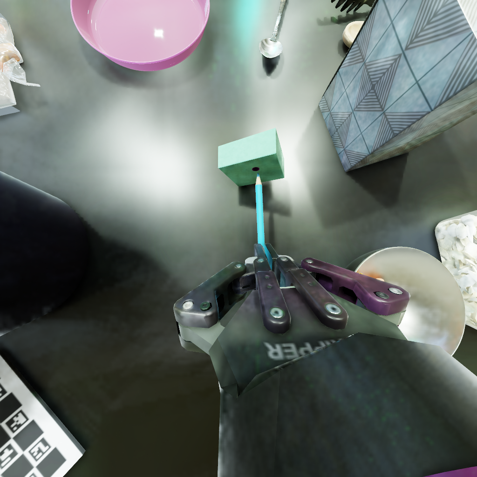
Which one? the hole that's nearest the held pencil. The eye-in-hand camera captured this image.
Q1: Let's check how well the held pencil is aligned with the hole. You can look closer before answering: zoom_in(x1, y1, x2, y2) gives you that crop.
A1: zoom_in(210, 130, 310, 230)
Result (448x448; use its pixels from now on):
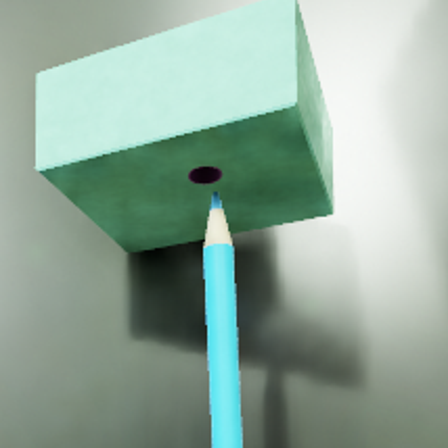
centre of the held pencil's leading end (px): [215, 190]
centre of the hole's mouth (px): [205, 175]
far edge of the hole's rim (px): [205, 183]
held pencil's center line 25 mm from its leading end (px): [220, 290]
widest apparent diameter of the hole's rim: 32 px
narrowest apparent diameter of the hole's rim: 17 px
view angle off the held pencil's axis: 66 degrees
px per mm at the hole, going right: 4.1
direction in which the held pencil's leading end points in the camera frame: [-0.04, -1.00, 0.02]

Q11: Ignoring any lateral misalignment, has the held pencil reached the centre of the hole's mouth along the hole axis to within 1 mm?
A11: no
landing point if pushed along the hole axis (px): [215, 174]

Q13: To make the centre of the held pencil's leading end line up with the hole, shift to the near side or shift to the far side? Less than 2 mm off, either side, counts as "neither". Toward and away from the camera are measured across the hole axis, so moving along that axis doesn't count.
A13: neither

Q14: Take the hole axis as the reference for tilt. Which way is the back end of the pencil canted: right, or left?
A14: It's canted right.

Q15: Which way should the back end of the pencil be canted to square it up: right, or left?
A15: It should be canted left.

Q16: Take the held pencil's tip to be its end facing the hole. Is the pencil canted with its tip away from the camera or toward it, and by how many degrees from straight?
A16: Tip toward the camera, 4°
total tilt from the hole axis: 5 degrees
